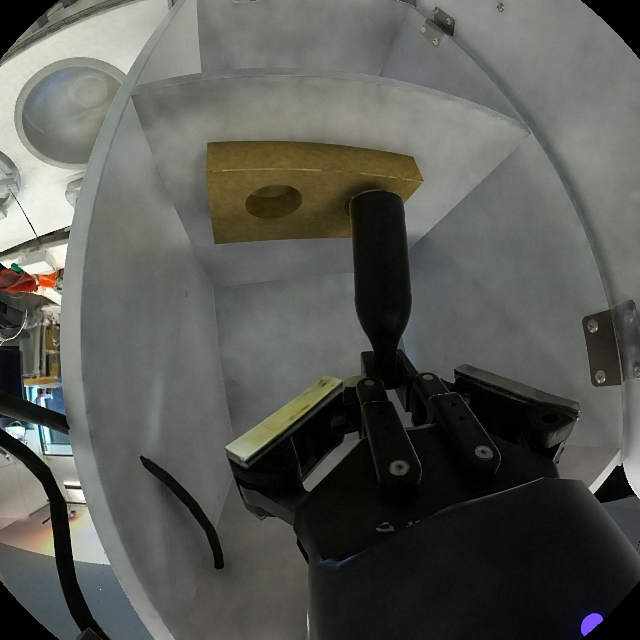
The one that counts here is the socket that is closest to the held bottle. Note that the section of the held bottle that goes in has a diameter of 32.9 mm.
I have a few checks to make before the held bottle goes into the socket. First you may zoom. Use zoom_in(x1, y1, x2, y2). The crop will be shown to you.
zoom_in(180, 80, 490, 390)
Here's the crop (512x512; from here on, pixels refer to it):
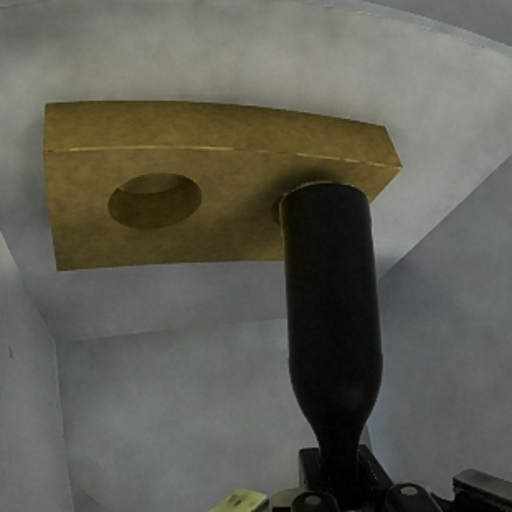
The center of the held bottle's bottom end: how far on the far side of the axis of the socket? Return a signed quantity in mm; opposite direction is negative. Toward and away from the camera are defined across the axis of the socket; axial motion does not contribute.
-19
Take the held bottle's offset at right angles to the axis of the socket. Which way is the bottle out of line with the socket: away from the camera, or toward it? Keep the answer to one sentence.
It is out of line toward the camera.
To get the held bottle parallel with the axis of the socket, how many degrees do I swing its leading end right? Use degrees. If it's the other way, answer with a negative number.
-10
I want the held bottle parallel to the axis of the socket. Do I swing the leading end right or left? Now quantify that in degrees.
left, 10°
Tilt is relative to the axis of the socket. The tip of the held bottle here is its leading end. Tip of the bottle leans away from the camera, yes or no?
No
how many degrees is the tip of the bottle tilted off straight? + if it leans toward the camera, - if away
+8°
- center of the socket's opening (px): (312,206)
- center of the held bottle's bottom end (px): (323,199)
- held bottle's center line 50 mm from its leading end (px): (335,337)
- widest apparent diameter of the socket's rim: 85 px
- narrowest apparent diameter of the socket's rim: 44 px
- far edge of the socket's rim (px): (318,225)
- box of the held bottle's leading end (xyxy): [279, 180, 367, 215]
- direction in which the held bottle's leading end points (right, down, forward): [-0.04, -1.00, 0.00]
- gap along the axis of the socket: 10 mm
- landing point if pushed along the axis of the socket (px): (316,177)
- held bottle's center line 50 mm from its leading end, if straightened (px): (359,329)
